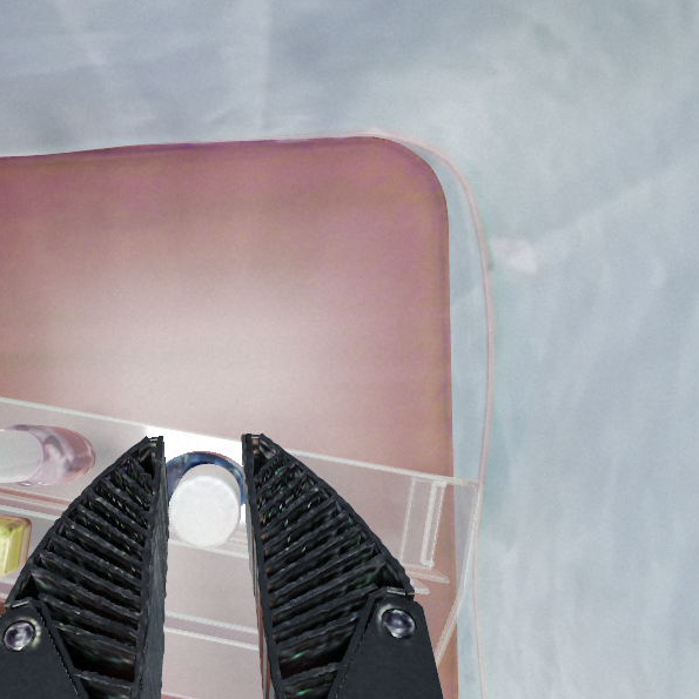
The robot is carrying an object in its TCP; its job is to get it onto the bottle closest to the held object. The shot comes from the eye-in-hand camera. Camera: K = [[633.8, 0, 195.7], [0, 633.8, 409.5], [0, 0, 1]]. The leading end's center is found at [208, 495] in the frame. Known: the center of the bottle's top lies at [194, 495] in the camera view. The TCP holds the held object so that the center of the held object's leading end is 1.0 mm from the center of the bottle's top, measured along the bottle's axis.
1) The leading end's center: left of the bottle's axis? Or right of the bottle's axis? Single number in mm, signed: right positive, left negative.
+3.9
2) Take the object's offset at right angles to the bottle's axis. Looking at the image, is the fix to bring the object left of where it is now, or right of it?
The fix is to bring it left.
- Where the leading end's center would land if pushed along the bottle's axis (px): [208, 495]
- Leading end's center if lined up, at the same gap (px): [194, 495]
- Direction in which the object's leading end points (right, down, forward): [0.04, 0.06, 1.00]
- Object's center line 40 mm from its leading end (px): [205, 510]
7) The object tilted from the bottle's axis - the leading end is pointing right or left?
Left
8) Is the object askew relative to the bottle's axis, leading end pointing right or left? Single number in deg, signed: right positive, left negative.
-2
